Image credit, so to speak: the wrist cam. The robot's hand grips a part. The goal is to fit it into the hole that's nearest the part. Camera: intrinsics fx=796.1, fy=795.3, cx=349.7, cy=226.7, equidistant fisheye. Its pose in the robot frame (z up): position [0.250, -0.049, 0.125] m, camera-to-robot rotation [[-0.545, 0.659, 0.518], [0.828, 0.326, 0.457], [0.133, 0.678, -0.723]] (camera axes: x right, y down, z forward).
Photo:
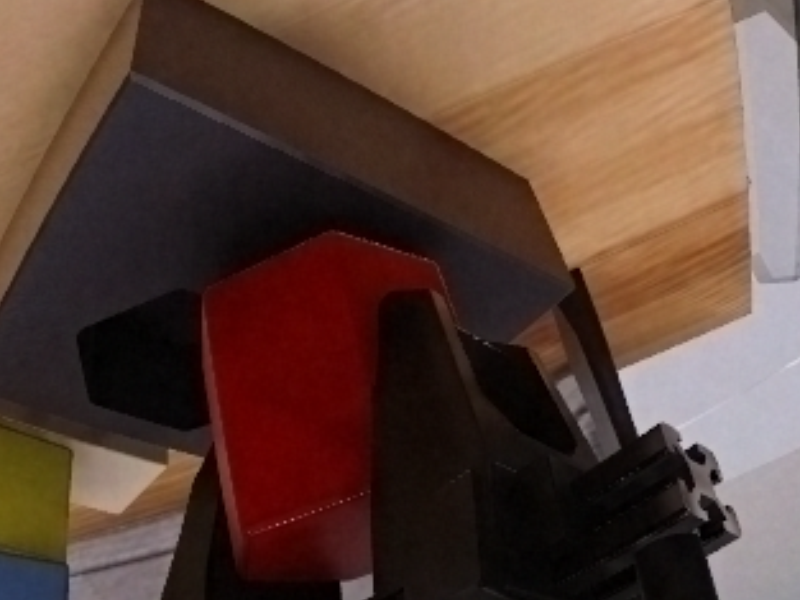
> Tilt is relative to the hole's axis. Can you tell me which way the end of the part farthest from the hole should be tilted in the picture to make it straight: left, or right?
Left
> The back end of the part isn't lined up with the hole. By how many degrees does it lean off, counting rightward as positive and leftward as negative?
+7°
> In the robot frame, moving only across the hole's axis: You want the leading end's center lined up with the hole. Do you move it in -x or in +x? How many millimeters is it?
+x, 30.9 mm
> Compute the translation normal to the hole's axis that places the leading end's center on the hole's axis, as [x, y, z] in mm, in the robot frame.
[30.9, -9.8, 0.0]
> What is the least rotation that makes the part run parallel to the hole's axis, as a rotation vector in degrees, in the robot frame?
[9, -2, 0]
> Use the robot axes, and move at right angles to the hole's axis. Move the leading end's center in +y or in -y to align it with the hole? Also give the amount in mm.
-y, 9.8 mm
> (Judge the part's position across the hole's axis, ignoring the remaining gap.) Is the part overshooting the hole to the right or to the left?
right
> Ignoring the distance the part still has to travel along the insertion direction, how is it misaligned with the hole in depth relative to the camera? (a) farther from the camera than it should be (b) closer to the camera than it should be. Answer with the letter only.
b
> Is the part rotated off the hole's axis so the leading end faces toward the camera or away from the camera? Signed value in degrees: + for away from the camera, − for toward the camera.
-6
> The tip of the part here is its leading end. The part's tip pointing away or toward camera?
toward
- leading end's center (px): [315, 314]
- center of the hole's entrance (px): [184, 368]
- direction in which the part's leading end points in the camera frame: [-0.24, -0.74, 0.63]
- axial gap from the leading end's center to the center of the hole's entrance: 6.9 mm
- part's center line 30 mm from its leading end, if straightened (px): [338, 472]
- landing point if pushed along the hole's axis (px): [311, 283]
